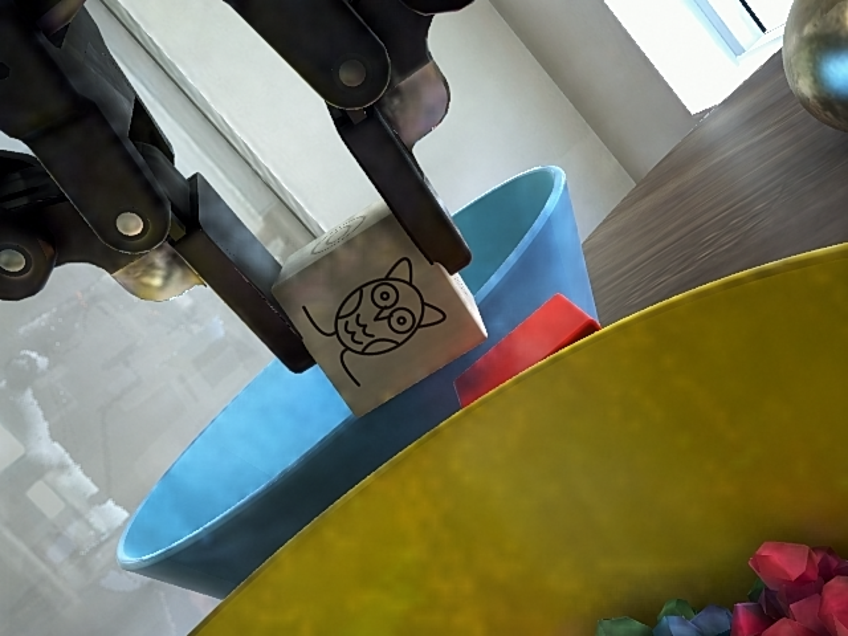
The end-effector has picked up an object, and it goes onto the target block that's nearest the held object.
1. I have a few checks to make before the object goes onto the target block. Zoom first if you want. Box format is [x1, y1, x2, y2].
[240, 180, 640, 580]
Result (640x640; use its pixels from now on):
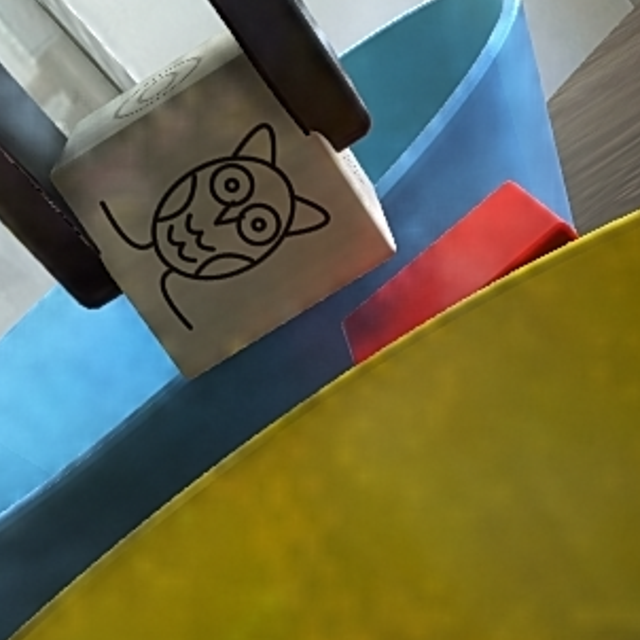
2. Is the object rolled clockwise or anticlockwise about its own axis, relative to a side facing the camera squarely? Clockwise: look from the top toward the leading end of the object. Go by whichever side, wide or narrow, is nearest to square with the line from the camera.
clockwise
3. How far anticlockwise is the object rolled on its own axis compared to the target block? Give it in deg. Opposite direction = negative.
-4
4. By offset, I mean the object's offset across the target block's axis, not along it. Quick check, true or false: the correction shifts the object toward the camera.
True
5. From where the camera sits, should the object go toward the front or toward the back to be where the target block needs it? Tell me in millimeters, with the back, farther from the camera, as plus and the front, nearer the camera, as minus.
-16 mm
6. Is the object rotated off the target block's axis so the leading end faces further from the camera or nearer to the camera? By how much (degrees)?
further, 5°
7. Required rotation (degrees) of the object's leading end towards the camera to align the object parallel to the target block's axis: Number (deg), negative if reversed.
5
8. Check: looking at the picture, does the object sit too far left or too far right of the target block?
Too far left
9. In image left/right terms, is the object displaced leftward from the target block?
Yes
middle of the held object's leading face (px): (288, 280)
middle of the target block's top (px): (440, 275)
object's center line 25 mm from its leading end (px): (179, 118)
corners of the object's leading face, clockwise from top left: (194, 301), (375, 188), (400, 254), (187, 385)
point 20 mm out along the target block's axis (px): (329, 148)
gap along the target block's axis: 8 mm
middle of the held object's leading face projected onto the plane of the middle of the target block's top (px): (331, 327)
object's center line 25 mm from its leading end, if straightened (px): (156, 134)
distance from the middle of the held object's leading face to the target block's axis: 21 mm
